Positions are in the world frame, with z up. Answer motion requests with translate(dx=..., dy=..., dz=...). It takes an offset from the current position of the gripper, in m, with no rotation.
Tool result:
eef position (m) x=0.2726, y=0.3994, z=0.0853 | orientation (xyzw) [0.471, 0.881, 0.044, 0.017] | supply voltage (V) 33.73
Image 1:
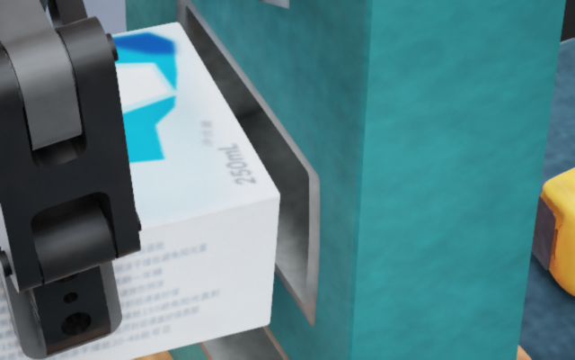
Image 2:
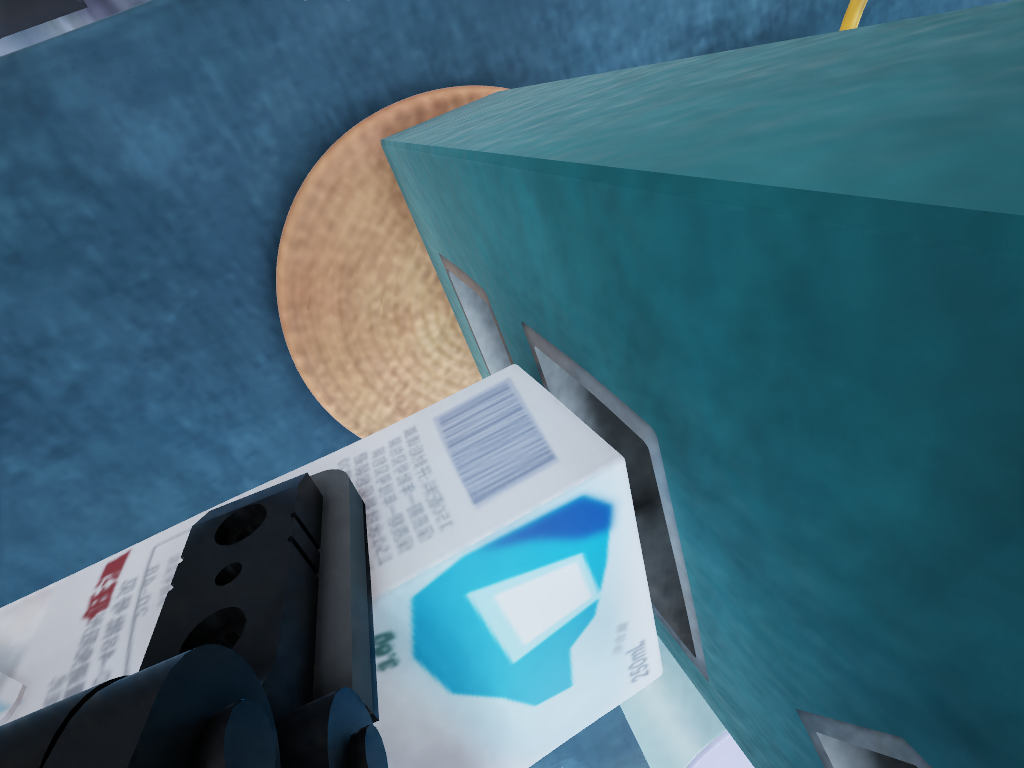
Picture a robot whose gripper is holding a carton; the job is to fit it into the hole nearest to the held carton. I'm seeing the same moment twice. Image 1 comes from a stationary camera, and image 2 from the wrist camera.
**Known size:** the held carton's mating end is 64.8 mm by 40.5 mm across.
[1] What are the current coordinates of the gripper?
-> x=0.2726, y=0.3994, z=0.0853
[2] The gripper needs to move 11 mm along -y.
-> translate(dx=0.0000, dy=-0.0110, dz=0.0000)
